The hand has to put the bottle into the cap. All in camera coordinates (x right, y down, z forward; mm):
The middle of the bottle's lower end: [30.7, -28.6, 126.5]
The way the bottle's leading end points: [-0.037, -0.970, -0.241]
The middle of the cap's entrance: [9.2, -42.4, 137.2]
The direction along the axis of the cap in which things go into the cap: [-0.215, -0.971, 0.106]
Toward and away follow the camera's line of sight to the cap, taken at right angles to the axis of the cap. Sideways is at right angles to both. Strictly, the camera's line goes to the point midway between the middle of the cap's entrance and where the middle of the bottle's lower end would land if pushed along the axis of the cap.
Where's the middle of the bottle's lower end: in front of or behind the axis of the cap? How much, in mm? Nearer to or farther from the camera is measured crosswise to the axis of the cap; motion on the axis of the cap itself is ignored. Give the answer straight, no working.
4.9 mm in front
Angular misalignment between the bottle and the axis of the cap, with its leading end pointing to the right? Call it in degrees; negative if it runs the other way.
14
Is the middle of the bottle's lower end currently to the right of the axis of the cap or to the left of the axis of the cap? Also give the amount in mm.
19.4 mm right
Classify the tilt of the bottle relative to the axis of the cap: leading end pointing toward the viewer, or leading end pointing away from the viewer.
Toward
